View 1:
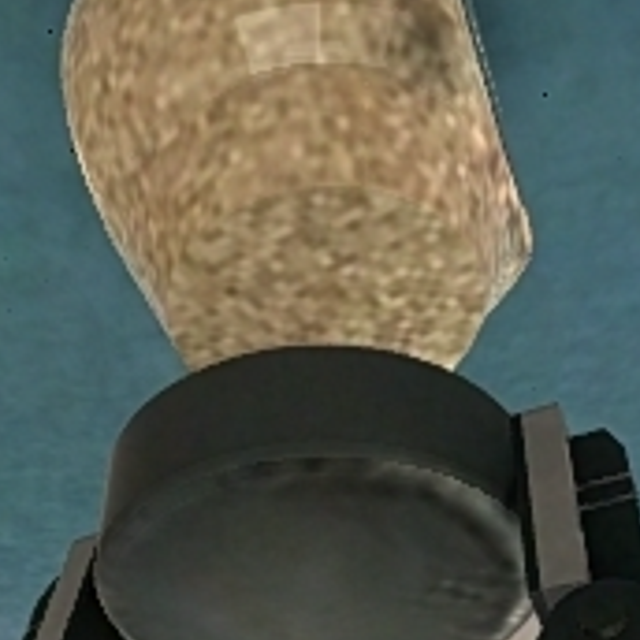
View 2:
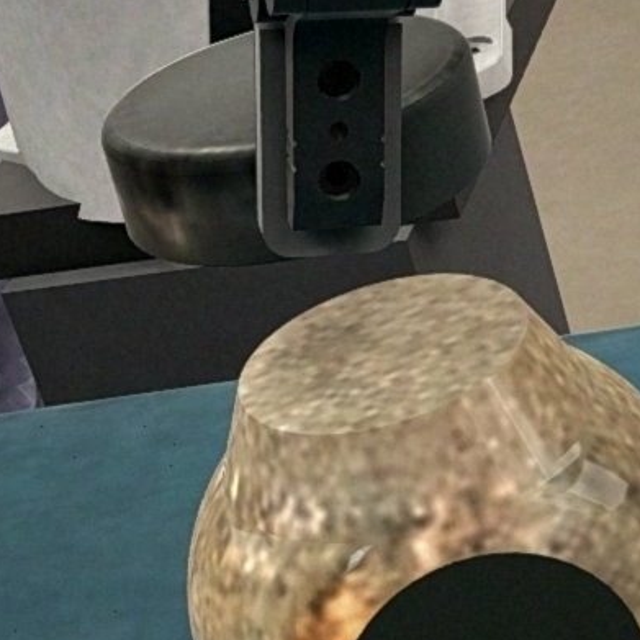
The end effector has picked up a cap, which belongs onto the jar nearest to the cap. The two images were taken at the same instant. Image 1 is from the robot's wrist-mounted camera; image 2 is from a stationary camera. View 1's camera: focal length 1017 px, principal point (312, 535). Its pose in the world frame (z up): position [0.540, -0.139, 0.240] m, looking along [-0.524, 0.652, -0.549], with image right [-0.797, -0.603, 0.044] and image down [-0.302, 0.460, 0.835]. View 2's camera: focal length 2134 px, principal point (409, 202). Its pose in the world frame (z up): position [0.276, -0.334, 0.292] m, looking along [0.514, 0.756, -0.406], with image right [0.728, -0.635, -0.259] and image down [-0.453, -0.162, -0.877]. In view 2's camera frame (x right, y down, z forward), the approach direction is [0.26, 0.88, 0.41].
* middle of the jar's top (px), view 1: (325, 318)
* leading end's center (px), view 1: (320, 497)
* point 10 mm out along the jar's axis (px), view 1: (328, 362)
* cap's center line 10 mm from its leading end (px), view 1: (321, 549)
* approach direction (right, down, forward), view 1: [-0.04, -0.83, 0.55]
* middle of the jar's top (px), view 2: (382, 349)
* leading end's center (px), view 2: (308, 180)
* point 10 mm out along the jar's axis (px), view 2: (367, 301)
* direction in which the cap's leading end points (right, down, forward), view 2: [0.21, 0.90, 0.39]
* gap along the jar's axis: 34.0 mm
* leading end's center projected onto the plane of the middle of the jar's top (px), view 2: (360, 345)
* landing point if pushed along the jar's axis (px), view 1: (310, 338)
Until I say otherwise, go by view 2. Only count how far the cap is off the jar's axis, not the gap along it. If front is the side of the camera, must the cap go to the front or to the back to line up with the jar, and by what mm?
To the front, 4.1 mm.
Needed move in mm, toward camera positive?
4.1 mm
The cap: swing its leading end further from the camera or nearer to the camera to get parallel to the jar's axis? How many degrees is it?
1.0 degrees further
